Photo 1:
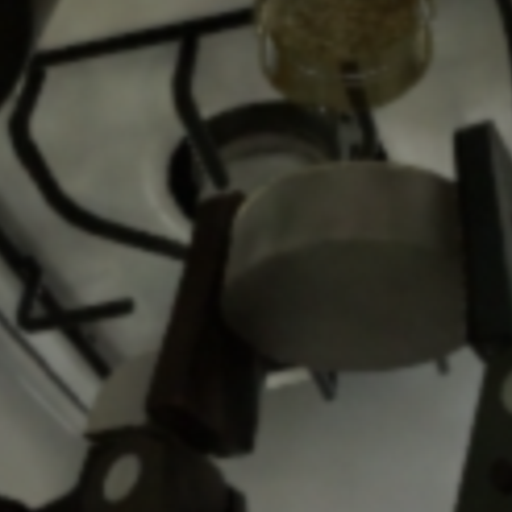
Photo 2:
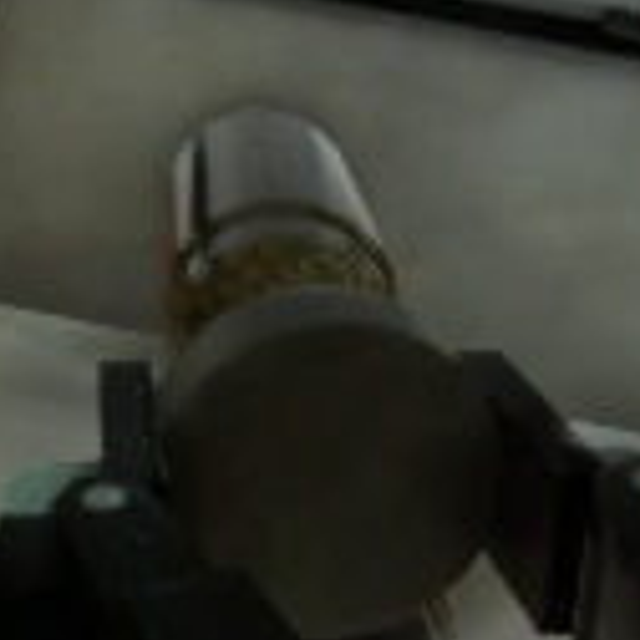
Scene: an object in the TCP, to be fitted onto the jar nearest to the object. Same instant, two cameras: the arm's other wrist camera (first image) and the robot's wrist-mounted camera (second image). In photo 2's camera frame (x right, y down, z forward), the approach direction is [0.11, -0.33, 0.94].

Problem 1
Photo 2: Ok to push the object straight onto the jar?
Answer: Not yet. Tilt the object's rear end 7° left, pivoting on its leading end. Move the object 1.0 mm left and 4.6 mm away from the camera. Then guide it straight on.

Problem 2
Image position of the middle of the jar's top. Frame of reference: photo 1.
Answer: (347, 52)

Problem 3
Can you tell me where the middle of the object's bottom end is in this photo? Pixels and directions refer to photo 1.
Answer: (363, 236)

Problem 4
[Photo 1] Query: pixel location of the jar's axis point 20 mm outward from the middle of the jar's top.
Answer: (349, 118)

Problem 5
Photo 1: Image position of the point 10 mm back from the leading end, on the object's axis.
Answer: (361, 293)

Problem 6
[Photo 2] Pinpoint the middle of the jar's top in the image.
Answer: (282, 339)

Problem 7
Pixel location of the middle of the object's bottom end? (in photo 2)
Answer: (308, 440)

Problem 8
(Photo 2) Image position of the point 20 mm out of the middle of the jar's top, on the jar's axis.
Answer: (292, 391)

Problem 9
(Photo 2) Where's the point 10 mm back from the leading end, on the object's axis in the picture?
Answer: (324, 476)

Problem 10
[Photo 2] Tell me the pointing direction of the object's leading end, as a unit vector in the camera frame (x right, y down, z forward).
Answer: [0.01, -0.28, 0.96]

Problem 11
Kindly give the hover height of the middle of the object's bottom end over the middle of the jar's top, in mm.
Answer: 44.0

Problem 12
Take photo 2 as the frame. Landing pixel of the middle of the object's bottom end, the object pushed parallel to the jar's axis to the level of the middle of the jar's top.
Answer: (284, 314)

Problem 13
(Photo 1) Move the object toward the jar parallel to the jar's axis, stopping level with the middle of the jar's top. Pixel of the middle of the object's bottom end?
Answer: (355, 66)
